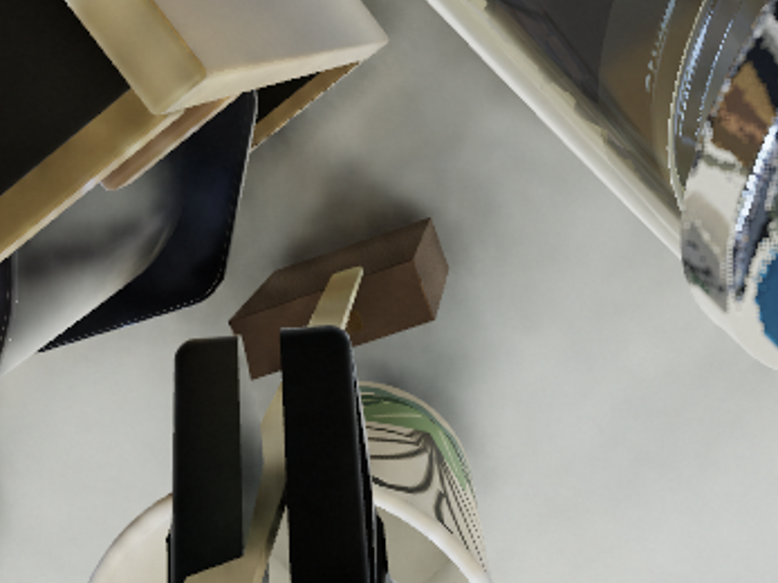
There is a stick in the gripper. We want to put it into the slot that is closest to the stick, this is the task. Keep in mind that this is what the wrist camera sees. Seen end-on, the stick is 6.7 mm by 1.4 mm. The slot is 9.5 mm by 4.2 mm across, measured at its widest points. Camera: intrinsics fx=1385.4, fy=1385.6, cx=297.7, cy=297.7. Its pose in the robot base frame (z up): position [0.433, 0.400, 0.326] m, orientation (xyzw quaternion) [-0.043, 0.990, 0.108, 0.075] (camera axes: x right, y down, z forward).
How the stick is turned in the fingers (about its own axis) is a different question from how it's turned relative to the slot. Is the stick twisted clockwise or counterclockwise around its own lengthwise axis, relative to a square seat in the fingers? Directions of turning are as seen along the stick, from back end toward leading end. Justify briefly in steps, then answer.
Across its leading end, its midline runs from (333, 277) to (362, 268)
Square in the fingers, that would run from (332, 273) to (363, 271)
So it's rolled about 13° counterclockwise
Final answer: counterclockwise
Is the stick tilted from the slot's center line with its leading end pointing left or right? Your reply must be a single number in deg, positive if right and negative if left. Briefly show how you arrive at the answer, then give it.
Leading end at (348, 272)
50 mm back along its center line: (332, 312)
If it were straight, that would be at (313, 326)
The difference has a component of 18.3 px right
At about 5.59 px/mm, that's 18.3 / 5.59 = 3.3 mm
Its back end leans asin(3.3 / 50) = 4° that way, so its leading end points left
Final answer: -4
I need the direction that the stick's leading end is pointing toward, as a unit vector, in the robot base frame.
[0.06, 0.06, -1.00]
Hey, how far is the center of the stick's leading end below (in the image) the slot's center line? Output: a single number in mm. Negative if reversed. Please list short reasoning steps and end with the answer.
Leading end at (348, 272), slot at (338, 326)
Gap along the axis ≈ 3.1 mm
Pushed straight in, it lands at (349, 270)
Its miss has a component of 57.1 px up in the image
Scale that way ≈ 4.53 px/mm
Offset = 57.1 / 4.53 = 12.6 mm
Final answer: -12.6
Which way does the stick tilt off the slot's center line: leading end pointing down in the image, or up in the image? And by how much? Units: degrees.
3 deg down
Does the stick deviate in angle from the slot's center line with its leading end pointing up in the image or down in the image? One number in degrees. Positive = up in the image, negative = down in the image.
-3
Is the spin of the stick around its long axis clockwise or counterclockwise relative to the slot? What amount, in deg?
3 deg clockwise
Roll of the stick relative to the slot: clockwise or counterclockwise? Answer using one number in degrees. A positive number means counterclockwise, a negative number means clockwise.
-3
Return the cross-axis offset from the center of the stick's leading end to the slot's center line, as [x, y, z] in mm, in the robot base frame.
[1.4, 12.7, 0.0]
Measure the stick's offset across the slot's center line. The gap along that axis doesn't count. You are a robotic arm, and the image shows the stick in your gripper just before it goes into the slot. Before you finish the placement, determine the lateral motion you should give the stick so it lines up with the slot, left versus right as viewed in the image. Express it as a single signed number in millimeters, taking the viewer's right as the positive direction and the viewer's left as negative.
-2.3 mm
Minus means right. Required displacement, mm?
2.3 mm
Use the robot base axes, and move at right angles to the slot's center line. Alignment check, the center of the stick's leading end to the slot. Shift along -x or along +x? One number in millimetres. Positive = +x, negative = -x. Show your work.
Move right ≈ -2.3 mm, along [-1.00, -0.07, 0.00]
Move down in the image ≈ 12.6 mm, along [-0.07, 1.00, 0.00]
x: -2.3 × -1.0 + 12.6 × -0.07 = 1.4 mm
Final answer: 1.4
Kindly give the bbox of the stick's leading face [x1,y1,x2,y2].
[332, 265, 363, 280]
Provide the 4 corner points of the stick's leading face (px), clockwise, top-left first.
(332, 274), (361, 265), (363, 271), (334, 280)
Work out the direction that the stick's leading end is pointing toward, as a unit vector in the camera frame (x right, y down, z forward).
[0.09, -0.16, 0.98]
